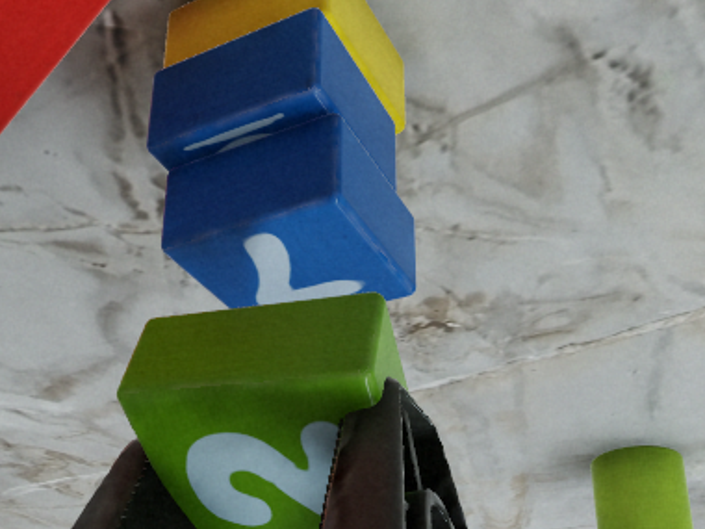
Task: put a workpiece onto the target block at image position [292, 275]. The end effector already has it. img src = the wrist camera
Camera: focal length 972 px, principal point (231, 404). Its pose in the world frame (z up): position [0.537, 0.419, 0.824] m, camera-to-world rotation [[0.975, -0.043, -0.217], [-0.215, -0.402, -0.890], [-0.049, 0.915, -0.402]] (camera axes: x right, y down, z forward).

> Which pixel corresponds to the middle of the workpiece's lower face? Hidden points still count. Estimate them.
(292, 393)

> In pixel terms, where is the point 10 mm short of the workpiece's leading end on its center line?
(277, 452)

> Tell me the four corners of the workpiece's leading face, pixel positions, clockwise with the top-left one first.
(144, 314), (384, 284), (430, 466), (219, 478)

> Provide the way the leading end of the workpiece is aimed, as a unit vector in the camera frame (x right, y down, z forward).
[0.21, -0.69, 0.69]

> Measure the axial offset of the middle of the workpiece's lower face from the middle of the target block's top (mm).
24.4 mm

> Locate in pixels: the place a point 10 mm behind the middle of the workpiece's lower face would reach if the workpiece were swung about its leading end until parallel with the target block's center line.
(289, 470)

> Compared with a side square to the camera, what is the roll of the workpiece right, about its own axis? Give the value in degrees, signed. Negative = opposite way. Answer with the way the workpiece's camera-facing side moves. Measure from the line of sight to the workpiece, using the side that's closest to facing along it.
-25

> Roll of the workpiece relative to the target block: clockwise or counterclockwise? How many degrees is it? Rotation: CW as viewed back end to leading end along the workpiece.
Clockwise, 11°

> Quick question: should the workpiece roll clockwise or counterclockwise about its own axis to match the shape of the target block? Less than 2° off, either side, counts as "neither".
Counterclockwise

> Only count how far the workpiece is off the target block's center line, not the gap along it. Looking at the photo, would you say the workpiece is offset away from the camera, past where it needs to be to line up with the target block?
No

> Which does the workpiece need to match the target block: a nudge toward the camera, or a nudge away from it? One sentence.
It needs a nudge away from the camera.

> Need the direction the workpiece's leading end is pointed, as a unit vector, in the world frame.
[0.08, -0.38, -0.92]

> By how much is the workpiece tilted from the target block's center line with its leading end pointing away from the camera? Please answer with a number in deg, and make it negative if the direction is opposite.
22

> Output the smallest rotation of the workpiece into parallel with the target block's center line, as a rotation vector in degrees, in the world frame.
[23, 5, 0]

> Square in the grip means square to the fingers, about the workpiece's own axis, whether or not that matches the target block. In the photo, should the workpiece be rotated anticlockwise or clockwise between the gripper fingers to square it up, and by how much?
It should be rotated 11° anticlockwise between the fingers.

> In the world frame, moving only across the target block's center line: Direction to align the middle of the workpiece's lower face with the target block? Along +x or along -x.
-x

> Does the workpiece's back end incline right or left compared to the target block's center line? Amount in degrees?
Left, 9°

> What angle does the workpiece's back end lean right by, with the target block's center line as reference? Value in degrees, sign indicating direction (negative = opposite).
-9

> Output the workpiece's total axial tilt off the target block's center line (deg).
23°
